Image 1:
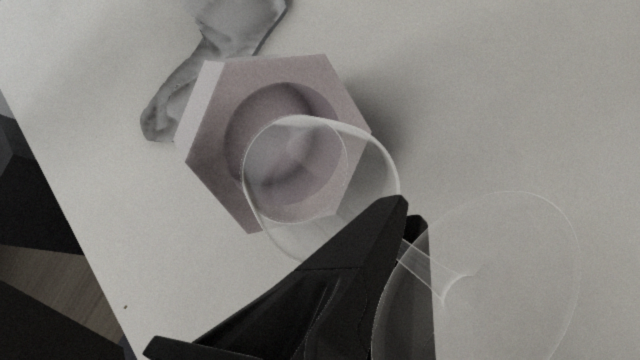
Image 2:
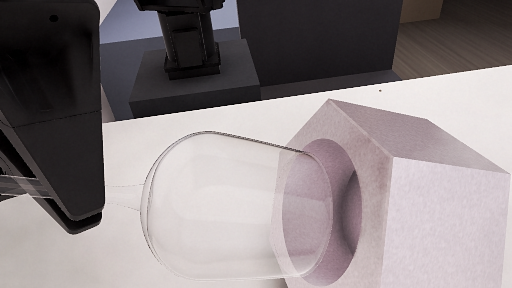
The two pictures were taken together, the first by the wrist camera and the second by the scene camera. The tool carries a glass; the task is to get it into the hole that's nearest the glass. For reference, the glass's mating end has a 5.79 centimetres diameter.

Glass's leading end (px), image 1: (295, 169)
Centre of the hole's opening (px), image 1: (285, 146)
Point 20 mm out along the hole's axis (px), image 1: (300, 154)
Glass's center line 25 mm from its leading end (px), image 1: (313, 184)
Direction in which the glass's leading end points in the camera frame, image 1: [-0.37, -0.27, 0.89]
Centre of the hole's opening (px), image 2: (314, 209)
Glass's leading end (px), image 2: (298, 212)
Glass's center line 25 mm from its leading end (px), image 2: (245, 207)
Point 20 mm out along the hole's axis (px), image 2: (271, 206)
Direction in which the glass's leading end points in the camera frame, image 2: [0.92, 0.15, 0.36]
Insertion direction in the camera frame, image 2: [0.92, 0.13, 0.37]
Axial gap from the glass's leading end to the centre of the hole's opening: 1 mm
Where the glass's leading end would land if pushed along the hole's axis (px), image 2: (299, 212)
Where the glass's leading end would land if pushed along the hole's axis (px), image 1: (294, 169)
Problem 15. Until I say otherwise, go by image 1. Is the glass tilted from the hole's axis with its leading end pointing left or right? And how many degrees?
1° right
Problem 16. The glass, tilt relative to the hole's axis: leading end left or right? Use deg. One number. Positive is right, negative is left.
1
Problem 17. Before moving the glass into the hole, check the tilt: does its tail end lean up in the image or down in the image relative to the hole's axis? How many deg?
0°
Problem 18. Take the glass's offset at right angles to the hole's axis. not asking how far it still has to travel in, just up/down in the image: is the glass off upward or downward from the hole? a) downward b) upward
a
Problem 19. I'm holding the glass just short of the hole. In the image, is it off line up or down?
down
